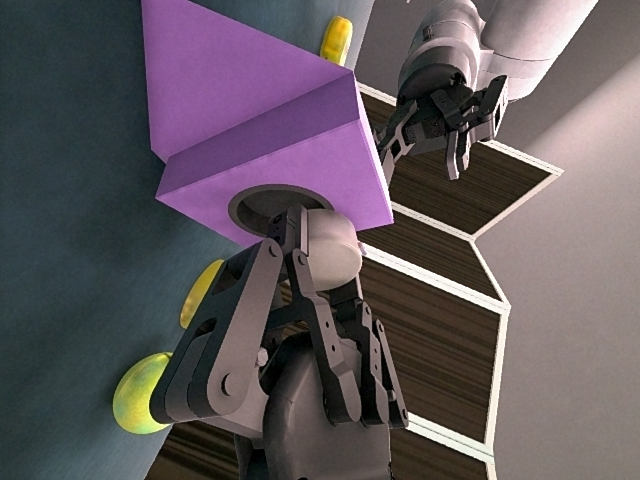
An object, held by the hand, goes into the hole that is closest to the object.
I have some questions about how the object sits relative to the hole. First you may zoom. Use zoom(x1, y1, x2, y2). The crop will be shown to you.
zoom(190, 100, 430, 340)
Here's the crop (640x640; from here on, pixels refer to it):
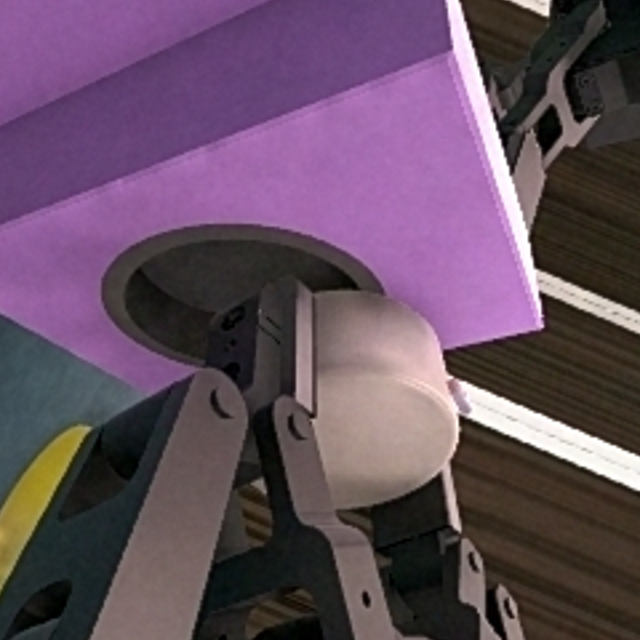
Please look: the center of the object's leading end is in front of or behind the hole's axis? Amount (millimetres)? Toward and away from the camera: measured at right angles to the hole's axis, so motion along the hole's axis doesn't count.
13.9 mm behind
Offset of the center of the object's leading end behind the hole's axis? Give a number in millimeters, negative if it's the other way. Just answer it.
13.9
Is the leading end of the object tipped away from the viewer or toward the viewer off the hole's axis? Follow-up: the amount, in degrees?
17° away
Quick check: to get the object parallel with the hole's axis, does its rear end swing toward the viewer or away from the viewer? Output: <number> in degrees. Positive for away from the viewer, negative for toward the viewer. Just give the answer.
17
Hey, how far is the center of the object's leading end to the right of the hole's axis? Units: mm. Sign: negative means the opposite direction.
23.1
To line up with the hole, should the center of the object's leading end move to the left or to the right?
Left
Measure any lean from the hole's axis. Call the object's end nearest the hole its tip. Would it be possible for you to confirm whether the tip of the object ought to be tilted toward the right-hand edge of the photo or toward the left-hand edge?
It ought to be tilted toward the right-hand edge.
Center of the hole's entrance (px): (248, 313)
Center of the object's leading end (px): (338, 369)
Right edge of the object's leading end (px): (439, 368)
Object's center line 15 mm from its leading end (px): (342, 413)
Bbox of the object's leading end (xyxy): [234, 289, 440, 432]
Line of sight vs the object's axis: 47°
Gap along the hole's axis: 8.0 mm
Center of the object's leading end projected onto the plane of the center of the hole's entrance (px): (337, 342)
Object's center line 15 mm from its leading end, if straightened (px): (339, 422)
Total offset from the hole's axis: 27.0 mm
